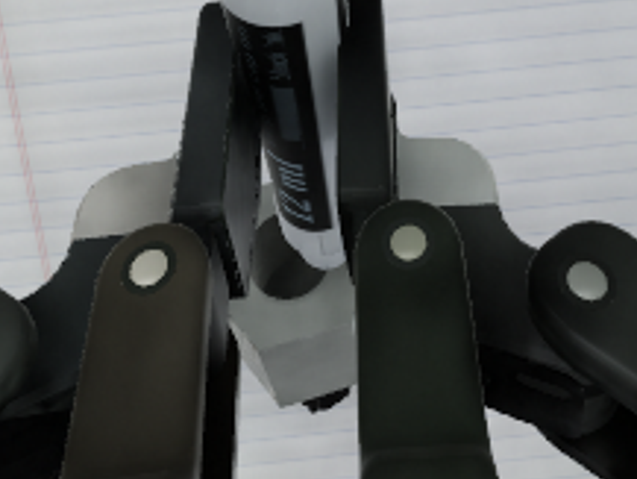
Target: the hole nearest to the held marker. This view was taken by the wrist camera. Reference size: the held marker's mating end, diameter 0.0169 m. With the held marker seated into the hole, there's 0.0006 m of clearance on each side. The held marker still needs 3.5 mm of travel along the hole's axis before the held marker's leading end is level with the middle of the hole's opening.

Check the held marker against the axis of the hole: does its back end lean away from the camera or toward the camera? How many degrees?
away, 1°
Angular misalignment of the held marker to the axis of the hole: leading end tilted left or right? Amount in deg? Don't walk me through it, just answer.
0°
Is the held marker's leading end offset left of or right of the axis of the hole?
right
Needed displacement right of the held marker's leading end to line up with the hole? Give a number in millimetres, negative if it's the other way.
-8.3
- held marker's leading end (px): (326, 239)
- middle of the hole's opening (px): (289, 253)
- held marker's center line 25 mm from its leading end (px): (317, 184)
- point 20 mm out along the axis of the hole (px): (279, 213)
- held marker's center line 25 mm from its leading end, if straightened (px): (317, 185)
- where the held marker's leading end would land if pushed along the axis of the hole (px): (327, 245)
